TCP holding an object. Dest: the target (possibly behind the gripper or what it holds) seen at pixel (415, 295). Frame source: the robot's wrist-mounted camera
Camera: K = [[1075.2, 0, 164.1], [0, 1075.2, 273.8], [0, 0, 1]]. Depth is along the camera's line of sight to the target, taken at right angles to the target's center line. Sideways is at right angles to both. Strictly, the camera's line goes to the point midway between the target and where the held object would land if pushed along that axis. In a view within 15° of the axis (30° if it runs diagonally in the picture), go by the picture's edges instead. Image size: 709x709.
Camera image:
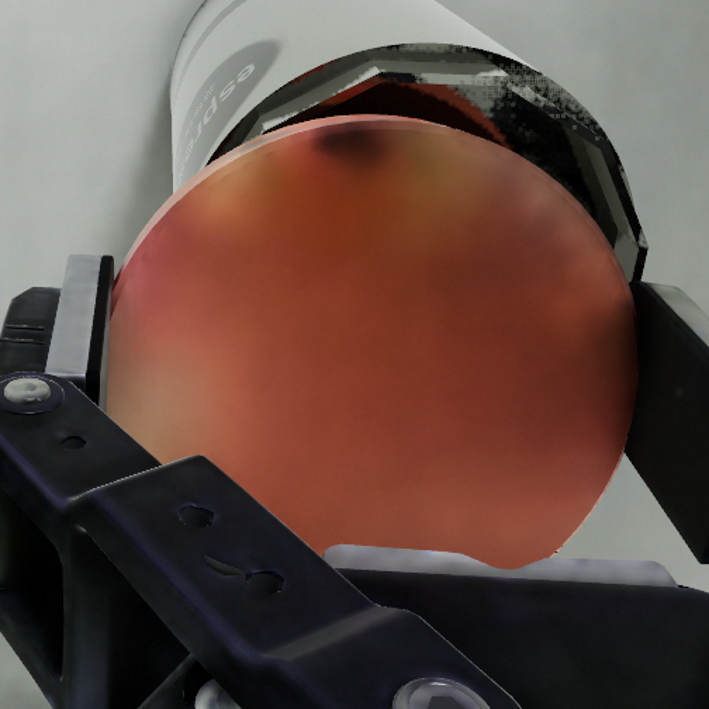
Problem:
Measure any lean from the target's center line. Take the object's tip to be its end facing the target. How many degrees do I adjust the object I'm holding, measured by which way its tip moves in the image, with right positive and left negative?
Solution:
4°
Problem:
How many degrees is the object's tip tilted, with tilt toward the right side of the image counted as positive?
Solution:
-4°
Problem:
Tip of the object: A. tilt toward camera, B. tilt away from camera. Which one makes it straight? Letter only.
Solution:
A
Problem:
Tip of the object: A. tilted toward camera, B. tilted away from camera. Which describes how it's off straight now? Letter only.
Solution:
B
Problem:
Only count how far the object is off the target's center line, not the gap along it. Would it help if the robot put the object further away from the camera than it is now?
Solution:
No
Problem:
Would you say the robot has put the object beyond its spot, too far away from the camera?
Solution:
Yes
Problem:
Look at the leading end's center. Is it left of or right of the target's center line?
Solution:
left
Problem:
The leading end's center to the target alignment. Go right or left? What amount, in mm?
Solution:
right, 12.7 mm
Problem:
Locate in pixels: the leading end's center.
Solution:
(353, 371)
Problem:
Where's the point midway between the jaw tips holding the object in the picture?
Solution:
(346, 302)
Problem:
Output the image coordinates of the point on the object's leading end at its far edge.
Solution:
(445, 575)
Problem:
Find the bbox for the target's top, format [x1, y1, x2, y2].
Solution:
[189, 70, 645, 485]
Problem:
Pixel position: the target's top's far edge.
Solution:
(486, 470)
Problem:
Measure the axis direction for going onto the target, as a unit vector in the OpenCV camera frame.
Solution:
[0.00, -0.39, 0.92]
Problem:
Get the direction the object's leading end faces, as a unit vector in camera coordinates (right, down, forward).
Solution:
[-0.02, -0.28, 0.96]
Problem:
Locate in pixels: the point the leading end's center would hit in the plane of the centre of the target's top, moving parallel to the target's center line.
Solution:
(345, 346)
